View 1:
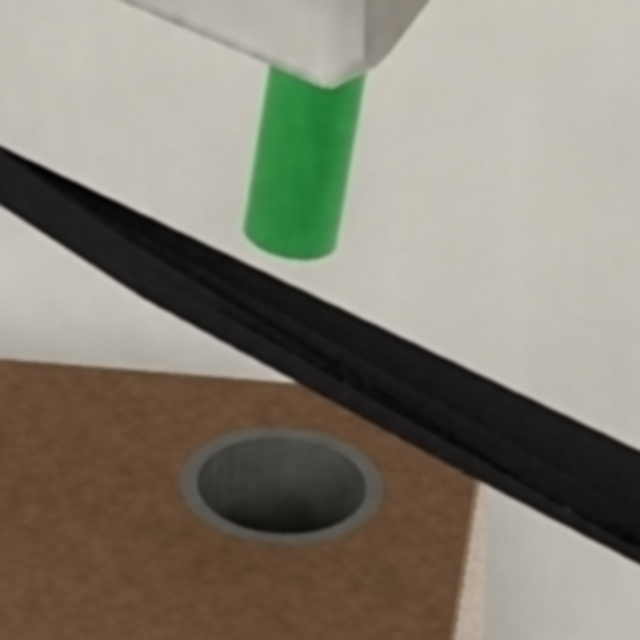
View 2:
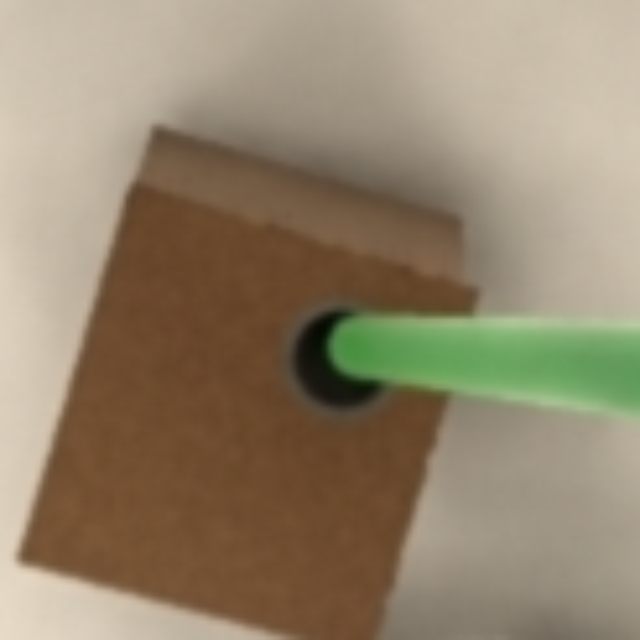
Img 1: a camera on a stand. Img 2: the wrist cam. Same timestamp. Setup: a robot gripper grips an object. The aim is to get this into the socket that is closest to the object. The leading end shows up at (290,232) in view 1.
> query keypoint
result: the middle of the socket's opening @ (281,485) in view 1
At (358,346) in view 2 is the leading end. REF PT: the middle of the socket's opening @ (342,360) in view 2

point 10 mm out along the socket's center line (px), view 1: (284,380)
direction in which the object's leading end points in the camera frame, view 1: [-0.16, 0.86, 0.48]
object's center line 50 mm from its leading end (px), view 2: (455,356)
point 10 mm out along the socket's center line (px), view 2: (348,361)
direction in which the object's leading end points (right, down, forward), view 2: [-0.29, -0.02, 0.96]
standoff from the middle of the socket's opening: 22.4 mm
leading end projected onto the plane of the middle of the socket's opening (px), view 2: (346,343)
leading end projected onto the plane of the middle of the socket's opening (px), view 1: (283,468)
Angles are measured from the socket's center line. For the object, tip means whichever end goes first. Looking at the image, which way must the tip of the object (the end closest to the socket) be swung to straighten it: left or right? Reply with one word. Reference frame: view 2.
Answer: right
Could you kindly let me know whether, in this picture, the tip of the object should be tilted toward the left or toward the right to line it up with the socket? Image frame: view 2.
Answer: The tip should be tilted toward the right.
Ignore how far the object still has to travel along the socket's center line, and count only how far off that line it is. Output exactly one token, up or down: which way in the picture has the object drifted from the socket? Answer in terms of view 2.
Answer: up
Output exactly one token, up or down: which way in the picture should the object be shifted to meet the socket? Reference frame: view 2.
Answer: down
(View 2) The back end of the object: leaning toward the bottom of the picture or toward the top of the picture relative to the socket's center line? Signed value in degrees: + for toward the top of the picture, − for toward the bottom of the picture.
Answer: -0.3
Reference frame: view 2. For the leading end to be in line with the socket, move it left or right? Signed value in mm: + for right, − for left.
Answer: -0.5
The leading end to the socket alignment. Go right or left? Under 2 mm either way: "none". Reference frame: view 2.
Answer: none
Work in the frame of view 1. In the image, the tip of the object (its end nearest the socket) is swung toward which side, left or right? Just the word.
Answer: left
